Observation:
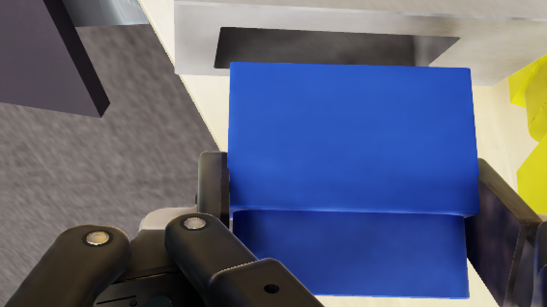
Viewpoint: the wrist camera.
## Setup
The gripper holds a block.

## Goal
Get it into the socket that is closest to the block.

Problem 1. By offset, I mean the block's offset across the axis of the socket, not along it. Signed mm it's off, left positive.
-3.2 mm
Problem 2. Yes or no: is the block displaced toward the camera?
Yes
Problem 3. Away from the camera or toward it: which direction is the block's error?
Toward the camera.
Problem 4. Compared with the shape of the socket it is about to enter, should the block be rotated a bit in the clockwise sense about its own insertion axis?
Yes
